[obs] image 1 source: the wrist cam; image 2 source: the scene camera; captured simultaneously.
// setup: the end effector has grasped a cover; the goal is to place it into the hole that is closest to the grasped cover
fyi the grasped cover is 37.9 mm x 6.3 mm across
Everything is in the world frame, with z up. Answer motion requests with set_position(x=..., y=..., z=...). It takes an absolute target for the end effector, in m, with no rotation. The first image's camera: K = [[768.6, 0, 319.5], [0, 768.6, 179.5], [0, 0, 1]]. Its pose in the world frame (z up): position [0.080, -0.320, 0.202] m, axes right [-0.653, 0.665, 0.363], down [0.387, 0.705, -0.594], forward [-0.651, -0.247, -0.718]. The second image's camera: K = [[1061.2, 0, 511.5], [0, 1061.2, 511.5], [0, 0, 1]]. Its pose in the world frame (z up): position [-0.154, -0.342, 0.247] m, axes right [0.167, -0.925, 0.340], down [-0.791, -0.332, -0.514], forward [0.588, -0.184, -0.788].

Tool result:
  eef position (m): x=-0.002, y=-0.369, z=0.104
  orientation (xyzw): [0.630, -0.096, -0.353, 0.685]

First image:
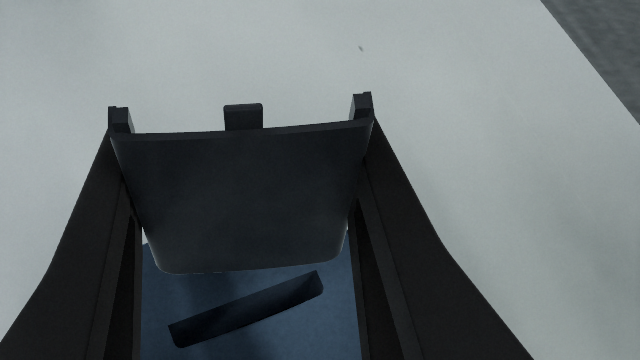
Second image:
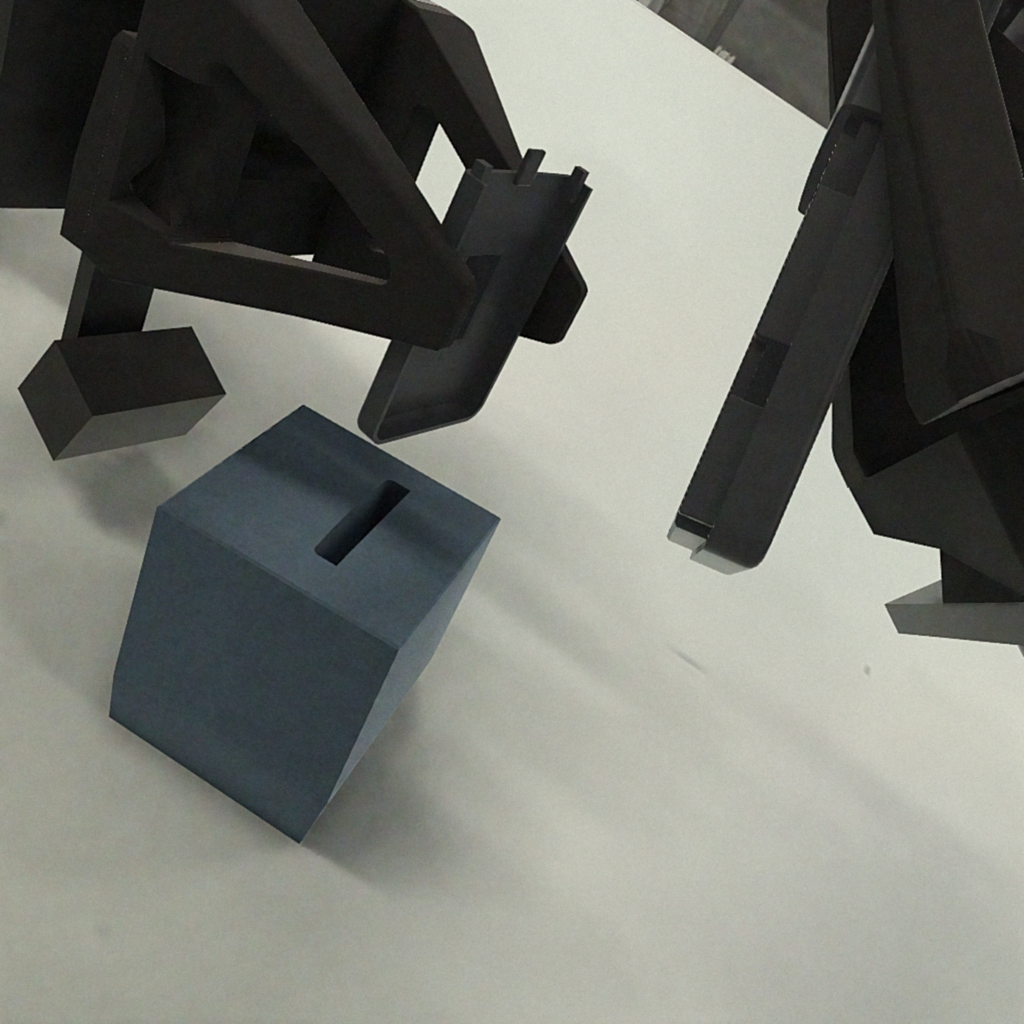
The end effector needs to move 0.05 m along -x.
set_position(x=-0.052, y=-0.369, z=0.104)
